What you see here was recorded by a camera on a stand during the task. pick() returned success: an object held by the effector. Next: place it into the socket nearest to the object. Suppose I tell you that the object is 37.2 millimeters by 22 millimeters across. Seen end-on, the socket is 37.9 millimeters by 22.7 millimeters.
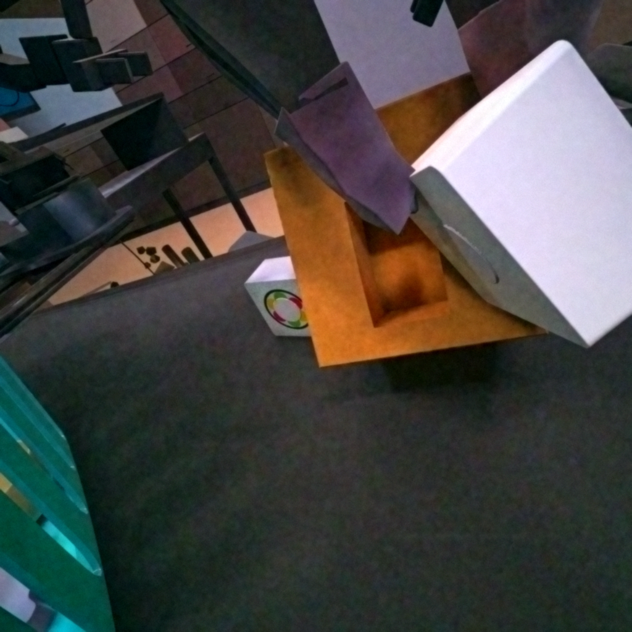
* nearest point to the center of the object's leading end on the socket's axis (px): [392, 260]
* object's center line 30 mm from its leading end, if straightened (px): [488, 207]
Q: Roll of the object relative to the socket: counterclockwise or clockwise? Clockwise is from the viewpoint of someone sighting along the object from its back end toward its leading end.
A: counterclockwise
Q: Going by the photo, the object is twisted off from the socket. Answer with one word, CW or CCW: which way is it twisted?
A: CCW
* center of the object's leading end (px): [471, 215]
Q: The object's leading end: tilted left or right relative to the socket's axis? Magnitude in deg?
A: left, 17°
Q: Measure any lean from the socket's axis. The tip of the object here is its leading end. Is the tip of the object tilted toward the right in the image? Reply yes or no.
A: no
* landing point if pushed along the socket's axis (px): [468, 217]
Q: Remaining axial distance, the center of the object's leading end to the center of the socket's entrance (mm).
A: Unclear from nearly end-on: roughly 6 to 17 mm. A look from the side would settle it.
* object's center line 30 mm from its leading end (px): [547, 210]
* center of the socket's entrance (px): [396, 257]
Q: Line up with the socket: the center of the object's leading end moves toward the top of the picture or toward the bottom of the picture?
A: down
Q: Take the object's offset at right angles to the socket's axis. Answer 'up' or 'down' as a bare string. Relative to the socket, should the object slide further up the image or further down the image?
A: down
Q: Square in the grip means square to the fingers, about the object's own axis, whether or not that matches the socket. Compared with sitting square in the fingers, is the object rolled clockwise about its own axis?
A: no
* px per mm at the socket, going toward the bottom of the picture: 3.6
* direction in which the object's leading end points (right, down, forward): [0.02, -0.24, 0.97]
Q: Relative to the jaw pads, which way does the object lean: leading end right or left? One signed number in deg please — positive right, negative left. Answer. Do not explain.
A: 0
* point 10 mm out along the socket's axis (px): [392, 260]
